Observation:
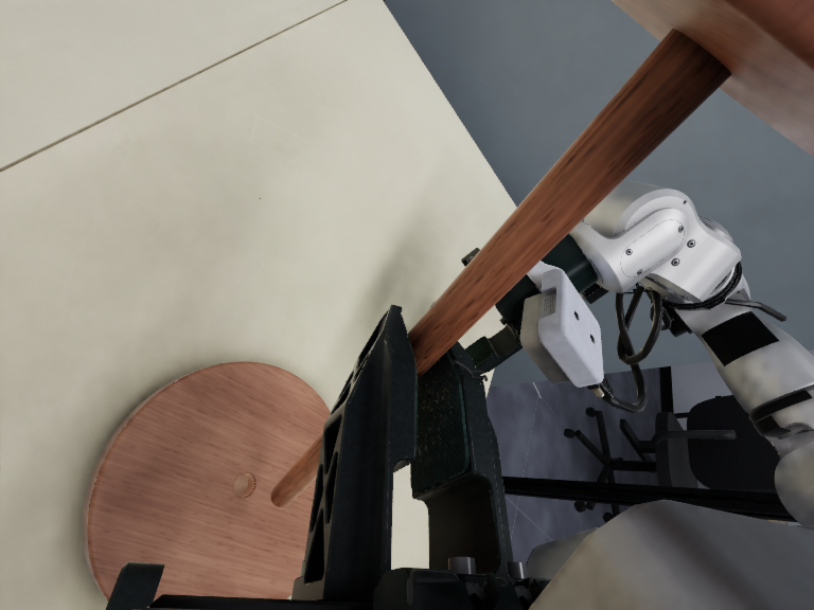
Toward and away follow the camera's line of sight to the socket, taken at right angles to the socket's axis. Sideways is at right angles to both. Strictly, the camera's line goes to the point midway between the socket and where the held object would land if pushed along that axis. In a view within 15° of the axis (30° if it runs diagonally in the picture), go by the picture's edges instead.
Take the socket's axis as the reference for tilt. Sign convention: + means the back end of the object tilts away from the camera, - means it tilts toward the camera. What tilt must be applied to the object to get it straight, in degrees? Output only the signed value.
+17

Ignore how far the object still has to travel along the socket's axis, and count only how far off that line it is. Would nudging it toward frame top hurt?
No

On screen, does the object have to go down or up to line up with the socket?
Up

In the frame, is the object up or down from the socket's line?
It's down from the line in the frame.

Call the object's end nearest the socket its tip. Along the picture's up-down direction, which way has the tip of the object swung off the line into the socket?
Downward

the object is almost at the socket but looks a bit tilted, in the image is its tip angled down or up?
its tip is angled down.

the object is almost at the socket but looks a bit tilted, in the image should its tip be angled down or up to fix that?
its tip should be angled up.

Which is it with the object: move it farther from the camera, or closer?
Move it closer to the camera, 6.6 mm.
